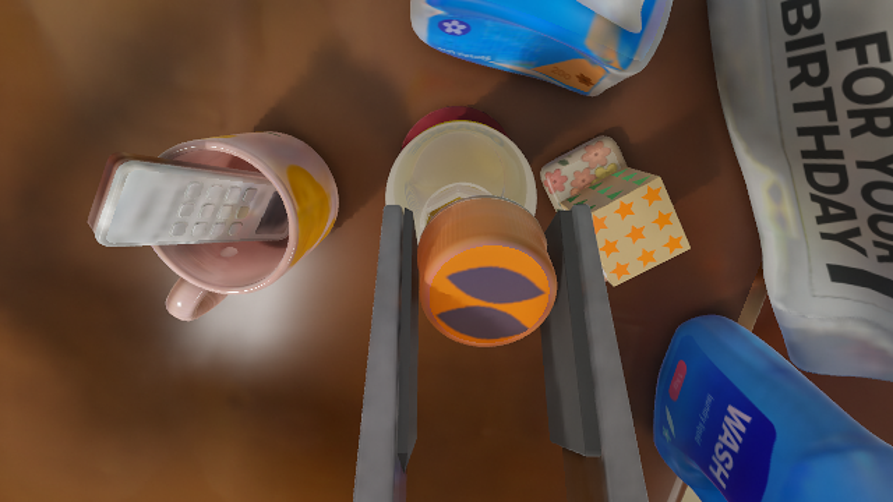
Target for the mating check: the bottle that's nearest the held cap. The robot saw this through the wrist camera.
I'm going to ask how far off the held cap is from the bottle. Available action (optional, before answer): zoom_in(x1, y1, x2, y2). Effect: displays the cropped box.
zoom_in(390, 140, 600, 350)
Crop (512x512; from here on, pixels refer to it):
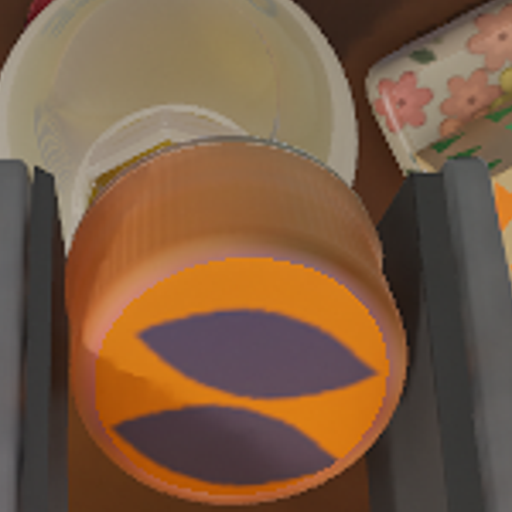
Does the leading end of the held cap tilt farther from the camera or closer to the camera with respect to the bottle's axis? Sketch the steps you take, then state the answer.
Leading end at [221, 277]
10 mm back along its center line: [230, 326]
If it were straight, that would be at [227, 309]
The difference has a component of 18.7 px farther from the camera
At about 9.26 px/mm, that's 18.7 / 9.26 = 2.0 mm
Its rear end leans asin(2.0 / 10) = 12° that way, so its leading end points closer to the camera
So: closer
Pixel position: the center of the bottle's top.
[176, 239]
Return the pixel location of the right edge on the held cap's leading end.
[377, 257]
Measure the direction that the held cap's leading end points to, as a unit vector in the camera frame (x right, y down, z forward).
[-0.01, -0.50, 0.87]
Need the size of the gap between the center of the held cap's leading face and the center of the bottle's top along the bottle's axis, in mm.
16.6 mm
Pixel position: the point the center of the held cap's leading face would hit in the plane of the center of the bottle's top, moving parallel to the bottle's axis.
[213, 235]
